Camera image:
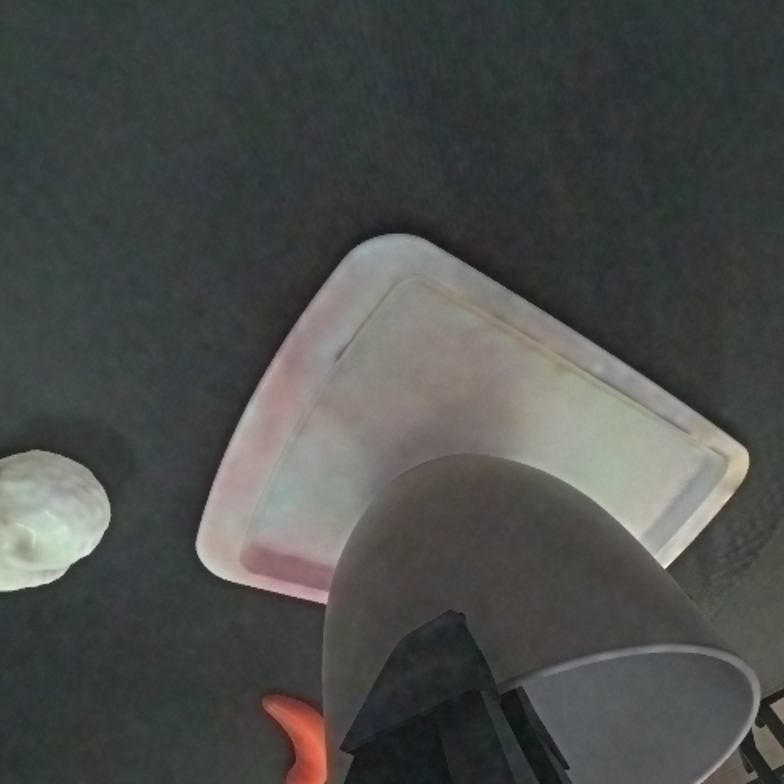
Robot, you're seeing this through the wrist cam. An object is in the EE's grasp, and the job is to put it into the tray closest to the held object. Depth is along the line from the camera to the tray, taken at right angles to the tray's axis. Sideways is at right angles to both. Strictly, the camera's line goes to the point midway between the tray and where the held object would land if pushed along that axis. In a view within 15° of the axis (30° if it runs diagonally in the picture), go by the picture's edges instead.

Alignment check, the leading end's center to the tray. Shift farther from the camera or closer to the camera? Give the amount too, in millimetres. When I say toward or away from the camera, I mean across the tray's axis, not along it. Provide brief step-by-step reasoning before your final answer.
Leading end at (450, 529), tray at (507, 510)
Gap along the axis ≈ 5.2 mm
Pushed straight in, it lands at (447, 521)
Its miss has a component of 16.6 px closer to the camera
Scale that way ≈ 1.67 px/mm
Offset = 16.6 / 1.67 = 9.9 mm
Final answer: 9.9 mm farther
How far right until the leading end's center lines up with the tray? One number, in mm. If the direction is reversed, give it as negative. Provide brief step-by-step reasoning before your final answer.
Leading end at (450, 529), tray at (507, 510)
Gap along the axis ≈ 5.2 mm
Pushed straight in, it lands at (447, 521)
Its miss has a component of 58.7 px left
Scale that way ≈ 2.37 px/mm
Offset = 58.7 / 2.37 = 24.8 mm
Final answer: 24.8
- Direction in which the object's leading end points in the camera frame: [-0.27, -0.64, 0.72]
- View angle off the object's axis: 45°
